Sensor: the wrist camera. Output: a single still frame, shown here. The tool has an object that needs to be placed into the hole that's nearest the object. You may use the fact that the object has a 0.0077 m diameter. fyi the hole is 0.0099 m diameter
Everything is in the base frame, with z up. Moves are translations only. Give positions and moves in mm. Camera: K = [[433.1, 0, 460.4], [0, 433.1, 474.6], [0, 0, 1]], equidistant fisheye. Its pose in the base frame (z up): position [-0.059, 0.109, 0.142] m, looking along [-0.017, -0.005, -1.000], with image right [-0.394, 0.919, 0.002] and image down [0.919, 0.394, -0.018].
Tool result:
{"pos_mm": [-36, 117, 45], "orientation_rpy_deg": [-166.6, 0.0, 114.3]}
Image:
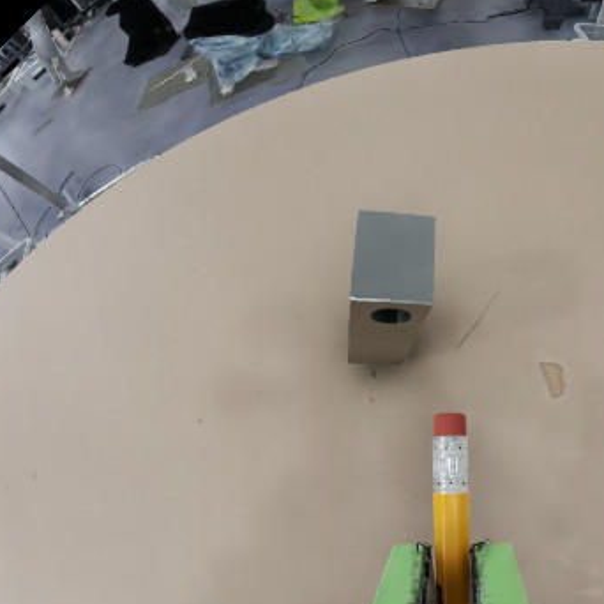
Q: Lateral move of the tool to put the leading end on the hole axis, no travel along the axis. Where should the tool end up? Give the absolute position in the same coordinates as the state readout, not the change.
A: [-30, 104, 39]
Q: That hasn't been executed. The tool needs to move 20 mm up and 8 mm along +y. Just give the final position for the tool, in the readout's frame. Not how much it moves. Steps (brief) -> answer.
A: Now at [-36, 117, 45]
Move by [0, 8, 20]
x: -36 + 0 = -36
y: 117 + 8 = 125
z: 45 + 20 = 65
Answer: [-36, 125, 65]
